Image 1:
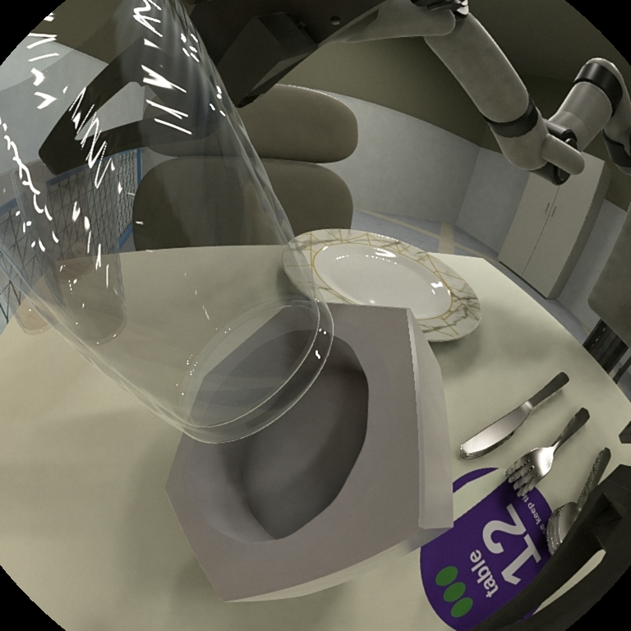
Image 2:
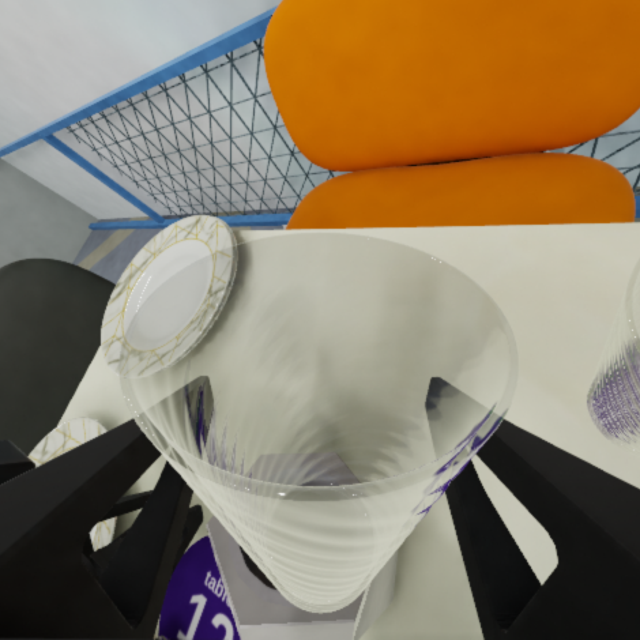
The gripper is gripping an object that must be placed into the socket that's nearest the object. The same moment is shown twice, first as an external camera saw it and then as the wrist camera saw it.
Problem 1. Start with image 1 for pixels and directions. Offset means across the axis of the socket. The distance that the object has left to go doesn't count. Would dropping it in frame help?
Yes

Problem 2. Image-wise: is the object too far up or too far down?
Too far up

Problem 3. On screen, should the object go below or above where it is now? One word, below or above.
below

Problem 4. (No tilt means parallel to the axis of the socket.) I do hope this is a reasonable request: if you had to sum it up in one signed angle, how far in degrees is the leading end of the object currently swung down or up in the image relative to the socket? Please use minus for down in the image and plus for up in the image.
-9.1°

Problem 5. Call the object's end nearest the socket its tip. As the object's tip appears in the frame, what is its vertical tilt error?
Tip tilted down

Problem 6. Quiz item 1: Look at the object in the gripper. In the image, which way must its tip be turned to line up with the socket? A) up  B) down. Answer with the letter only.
A

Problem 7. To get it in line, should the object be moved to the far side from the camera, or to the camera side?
To the camera side, 11.9 mm.

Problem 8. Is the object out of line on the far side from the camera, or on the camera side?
On the far side from the camera, 11.9 mm.

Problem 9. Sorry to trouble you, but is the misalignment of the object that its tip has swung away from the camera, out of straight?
Yes

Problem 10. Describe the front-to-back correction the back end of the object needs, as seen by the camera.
Leaning away from the camera

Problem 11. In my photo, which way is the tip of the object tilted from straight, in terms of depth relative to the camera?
Away from the camera
